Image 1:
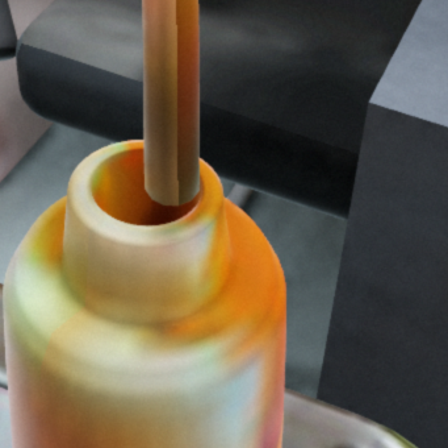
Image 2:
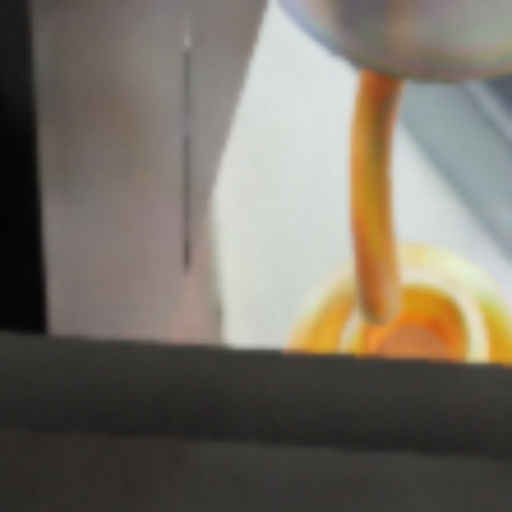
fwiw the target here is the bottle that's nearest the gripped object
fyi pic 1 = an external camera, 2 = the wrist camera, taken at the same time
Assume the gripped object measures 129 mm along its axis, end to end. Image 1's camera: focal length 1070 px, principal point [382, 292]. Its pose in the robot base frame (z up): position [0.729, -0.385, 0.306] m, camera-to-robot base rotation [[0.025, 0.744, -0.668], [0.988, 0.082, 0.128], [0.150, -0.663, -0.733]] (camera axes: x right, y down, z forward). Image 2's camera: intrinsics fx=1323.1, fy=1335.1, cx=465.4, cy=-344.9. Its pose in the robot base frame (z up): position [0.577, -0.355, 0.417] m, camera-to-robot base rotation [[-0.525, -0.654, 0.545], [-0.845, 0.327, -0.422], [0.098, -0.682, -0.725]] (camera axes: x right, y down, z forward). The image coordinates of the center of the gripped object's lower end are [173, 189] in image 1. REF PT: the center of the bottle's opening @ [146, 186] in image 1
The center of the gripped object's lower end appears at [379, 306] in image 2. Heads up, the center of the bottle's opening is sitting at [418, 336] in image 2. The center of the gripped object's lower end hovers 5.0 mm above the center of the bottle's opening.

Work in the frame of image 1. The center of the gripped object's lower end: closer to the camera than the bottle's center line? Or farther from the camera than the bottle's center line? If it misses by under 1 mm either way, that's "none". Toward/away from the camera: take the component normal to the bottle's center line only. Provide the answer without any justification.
closer
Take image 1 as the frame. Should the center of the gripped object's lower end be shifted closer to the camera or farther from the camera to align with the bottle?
farther
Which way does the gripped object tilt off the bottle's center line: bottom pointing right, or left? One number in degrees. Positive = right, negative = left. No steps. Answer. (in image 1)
4
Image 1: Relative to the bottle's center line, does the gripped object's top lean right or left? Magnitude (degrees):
left, 4°
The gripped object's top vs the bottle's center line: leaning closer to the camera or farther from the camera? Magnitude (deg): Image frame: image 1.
closer, 6°
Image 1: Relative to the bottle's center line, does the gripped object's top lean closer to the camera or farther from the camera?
closer
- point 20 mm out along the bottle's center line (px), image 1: [144, 63]
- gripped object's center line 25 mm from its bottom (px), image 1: [157, 35]
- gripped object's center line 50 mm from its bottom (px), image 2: [400, 119]
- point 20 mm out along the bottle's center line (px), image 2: [429, 290]
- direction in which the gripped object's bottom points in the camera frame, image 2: [-0.09, 0.77, 0.64]
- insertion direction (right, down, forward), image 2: [-0.10, 0.68, 0.72]
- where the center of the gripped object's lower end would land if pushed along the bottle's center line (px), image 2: [377, 317]
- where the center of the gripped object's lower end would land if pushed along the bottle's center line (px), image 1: [172, 217]
